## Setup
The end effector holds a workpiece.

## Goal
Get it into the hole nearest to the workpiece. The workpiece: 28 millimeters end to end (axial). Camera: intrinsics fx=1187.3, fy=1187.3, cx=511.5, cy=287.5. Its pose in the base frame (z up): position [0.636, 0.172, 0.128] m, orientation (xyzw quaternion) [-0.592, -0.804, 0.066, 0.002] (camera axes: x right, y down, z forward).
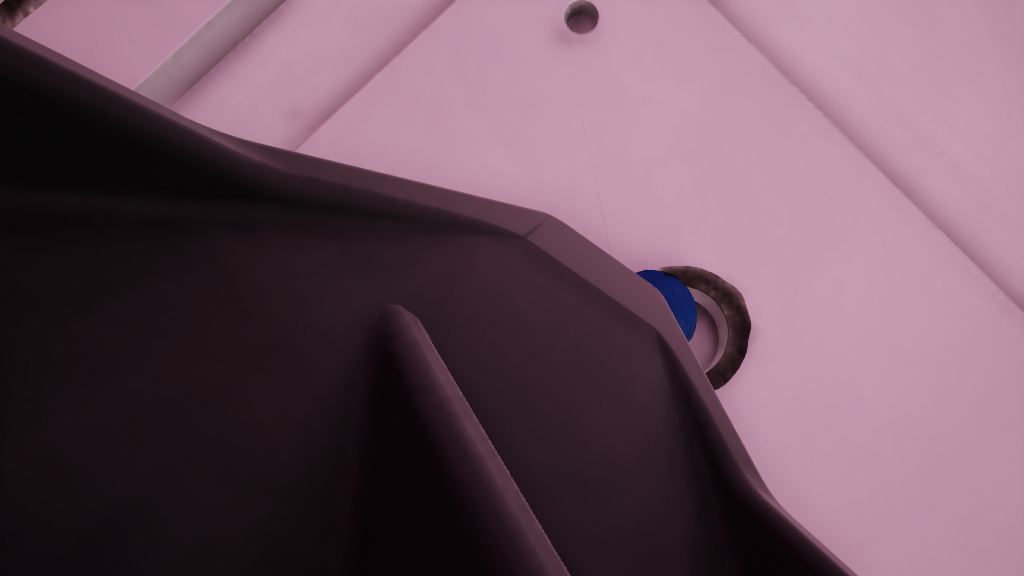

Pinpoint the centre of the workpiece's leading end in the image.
[654, 313]
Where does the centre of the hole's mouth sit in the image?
[681, 332]
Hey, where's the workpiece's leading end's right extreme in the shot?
[698, 315]
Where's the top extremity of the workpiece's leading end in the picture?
[650, 268]
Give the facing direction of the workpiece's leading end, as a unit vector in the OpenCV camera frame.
[0.46, -0.12, 0.88]
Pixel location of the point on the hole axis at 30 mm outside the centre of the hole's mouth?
[710, 301]
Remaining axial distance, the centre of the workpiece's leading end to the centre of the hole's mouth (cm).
Hard to tell when looking along the axis: about 0.00 to 0.60 cm. A look from the side would help.
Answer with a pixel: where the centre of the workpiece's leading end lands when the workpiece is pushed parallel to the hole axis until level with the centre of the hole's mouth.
[653, 317]
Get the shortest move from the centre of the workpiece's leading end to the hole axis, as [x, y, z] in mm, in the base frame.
[0.6, 3.0, 0.0]
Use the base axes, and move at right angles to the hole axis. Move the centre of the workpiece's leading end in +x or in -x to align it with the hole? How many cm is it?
+x, 0.06 cm
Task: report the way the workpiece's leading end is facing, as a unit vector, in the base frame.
[-0.32, 0.32, -0.89]
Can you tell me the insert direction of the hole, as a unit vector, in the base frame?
[0.00, 0.00, -1.00]
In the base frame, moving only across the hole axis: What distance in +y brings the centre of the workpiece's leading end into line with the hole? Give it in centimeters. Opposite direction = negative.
+0.30
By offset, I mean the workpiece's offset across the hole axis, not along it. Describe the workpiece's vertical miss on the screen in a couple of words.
Too far up
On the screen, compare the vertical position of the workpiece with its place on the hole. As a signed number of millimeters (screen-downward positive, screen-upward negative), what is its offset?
-1.5 mm
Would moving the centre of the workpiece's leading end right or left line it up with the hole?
Right
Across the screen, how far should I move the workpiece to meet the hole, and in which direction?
2.7 mm to the right
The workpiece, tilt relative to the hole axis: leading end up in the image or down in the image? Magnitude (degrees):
Unclear from this view: somewhere between 25° up and 4° down. A closer look or another angle would help.
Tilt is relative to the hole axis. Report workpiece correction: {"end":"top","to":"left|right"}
{"end":"top","to":"right"}
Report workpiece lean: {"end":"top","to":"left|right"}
{"end":"top","to":"left"}
